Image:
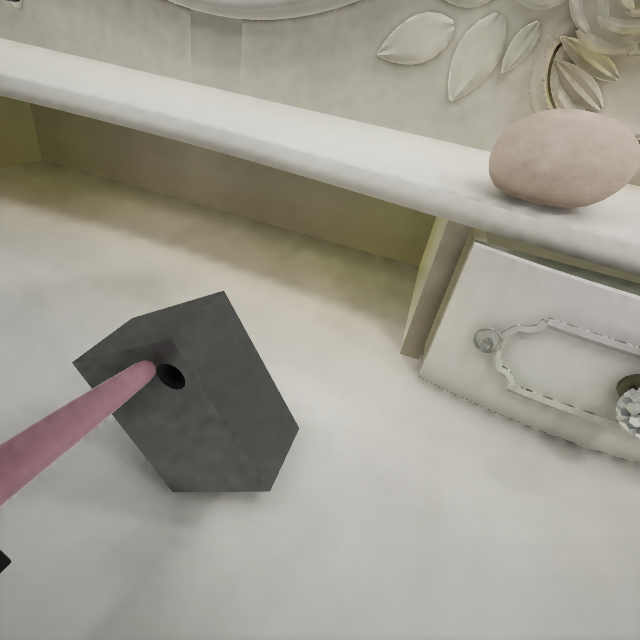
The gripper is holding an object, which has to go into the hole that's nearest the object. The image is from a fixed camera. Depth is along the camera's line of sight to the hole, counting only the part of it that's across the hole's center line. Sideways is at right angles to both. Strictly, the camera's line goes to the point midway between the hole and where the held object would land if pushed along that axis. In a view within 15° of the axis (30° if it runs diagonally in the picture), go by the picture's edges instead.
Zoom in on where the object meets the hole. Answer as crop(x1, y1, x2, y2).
crop(10, 280, 220, 490)
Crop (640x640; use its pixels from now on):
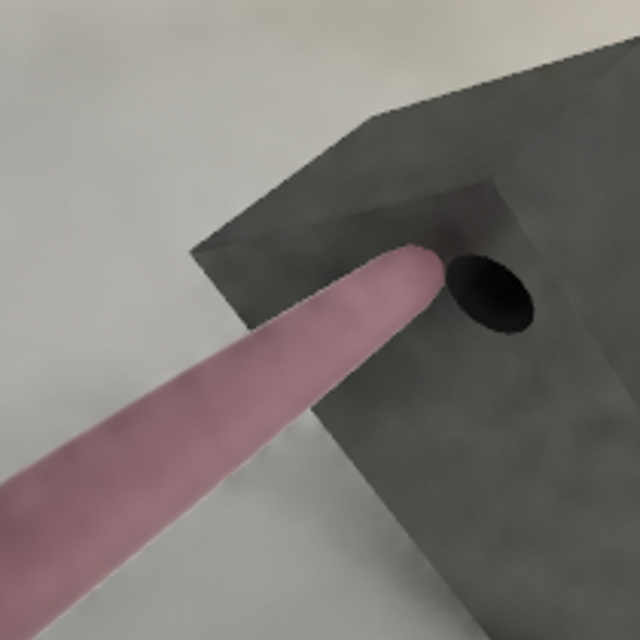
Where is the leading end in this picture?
x=433, y=260
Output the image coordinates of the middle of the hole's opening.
x=490, y=294
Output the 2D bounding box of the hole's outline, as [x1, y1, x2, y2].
[445, 254, 534, 333]
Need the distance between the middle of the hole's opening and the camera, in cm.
11.5 cm
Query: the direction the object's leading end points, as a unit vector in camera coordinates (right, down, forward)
[0.47, -0.47, 0.75]
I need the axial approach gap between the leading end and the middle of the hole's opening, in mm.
1 mm
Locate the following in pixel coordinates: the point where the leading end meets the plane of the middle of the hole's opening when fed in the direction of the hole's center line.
x=441, y=252
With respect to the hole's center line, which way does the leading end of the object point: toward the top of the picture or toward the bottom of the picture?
Down
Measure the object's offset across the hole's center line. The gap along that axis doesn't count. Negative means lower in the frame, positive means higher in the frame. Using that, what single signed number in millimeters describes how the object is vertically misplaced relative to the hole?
+5 mm
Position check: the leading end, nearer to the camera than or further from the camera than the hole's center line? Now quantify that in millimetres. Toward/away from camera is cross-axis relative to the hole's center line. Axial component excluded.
0 mm
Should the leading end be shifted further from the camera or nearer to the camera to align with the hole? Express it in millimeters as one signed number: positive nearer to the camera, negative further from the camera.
0
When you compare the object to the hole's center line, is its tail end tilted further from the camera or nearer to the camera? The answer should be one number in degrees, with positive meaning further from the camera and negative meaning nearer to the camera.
8
